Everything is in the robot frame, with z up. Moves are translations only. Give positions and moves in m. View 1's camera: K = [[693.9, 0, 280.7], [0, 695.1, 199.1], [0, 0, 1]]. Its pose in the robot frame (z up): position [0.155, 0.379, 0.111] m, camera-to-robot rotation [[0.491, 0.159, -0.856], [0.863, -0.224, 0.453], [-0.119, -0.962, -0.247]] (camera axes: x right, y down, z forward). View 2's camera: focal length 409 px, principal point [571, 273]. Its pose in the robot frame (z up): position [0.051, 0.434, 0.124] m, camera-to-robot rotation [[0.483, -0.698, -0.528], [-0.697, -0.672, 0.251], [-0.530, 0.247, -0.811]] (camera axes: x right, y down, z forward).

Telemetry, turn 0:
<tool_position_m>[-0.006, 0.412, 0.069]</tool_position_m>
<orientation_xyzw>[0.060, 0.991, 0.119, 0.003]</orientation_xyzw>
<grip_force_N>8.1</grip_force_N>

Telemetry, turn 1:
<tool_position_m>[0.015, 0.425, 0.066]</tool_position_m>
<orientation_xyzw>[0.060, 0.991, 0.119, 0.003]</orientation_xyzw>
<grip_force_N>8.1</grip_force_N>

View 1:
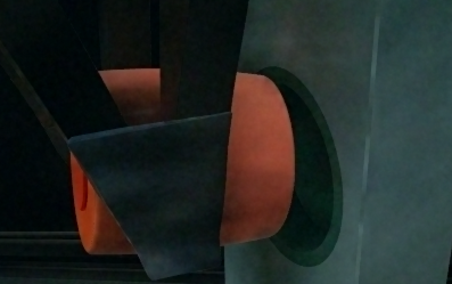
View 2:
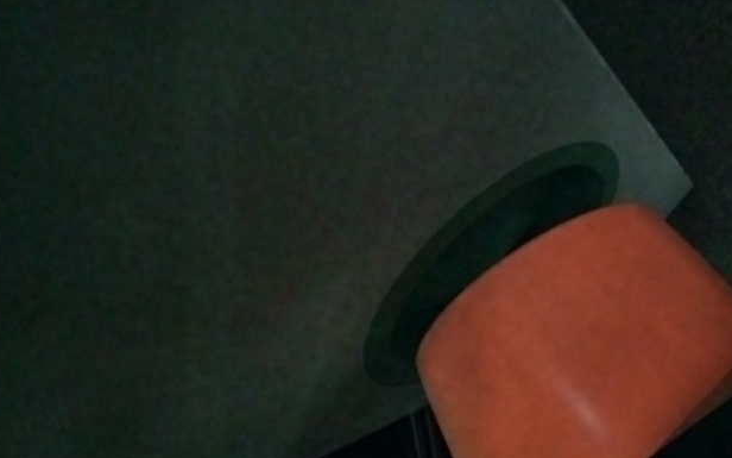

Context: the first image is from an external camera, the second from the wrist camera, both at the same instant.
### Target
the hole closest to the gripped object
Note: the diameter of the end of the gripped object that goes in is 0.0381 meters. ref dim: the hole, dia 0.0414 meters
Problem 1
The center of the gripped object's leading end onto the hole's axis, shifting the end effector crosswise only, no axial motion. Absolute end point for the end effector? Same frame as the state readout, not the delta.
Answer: [0.009, 0.425, 0.061]

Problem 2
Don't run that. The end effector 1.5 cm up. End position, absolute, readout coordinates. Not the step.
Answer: [0.015, 0.425, 0.081]
